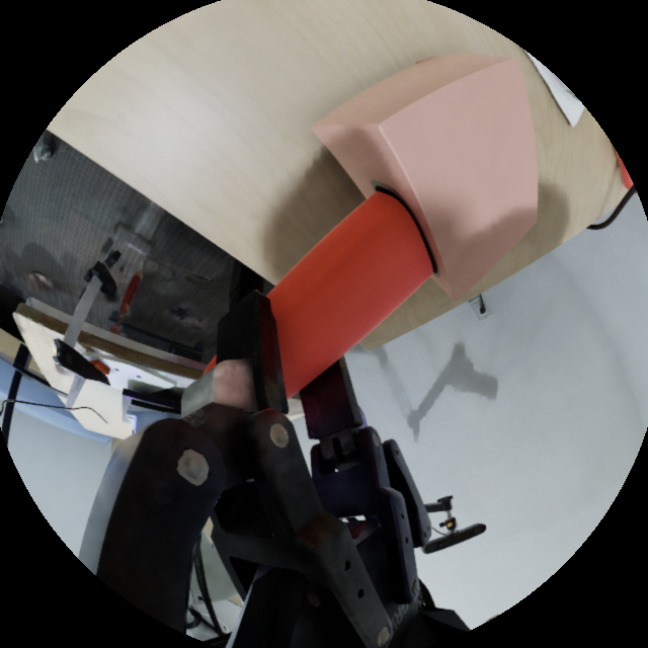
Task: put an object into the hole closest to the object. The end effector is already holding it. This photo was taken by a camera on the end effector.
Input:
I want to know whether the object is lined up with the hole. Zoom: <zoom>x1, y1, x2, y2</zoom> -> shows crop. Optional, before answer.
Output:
<zoom>210, 140, 460, 390</zoom>
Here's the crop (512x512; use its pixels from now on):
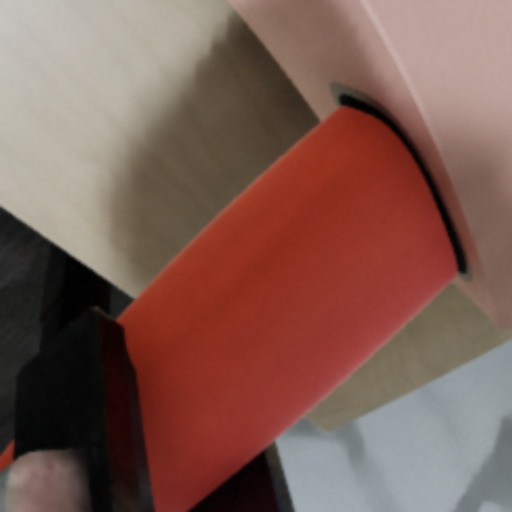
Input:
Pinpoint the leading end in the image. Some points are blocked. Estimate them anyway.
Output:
(404, 198)
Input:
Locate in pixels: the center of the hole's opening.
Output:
(410, 191)
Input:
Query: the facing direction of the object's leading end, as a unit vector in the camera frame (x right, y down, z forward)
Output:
[0.72, -0.67, -0.19]
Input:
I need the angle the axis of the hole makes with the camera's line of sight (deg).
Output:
75°
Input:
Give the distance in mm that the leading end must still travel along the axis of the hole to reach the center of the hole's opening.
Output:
2 mm
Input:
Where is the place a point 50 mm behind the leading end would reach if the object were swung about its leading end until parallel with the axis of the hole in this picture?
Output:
(196, 379)
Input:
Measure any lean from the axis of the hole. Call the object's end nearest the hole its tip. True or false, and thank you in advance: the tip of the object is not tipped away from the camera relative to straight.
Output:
False
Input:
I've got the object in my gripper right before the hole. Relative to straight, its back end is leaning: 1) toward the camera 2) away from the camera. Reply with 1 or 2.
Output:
1
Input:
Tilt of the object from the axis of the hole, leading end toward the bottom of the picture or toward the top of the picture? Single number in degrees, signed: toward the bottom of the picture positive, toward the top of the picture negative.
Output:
-2
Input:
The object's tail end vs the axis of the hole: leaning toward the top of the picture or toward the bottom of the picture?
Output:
Down
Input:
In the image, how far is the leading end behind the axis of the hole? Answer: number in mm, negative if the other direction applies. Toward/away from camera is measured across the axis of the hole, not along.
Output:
-2
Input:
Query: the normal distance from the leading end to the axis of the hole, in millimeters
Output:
2 mm
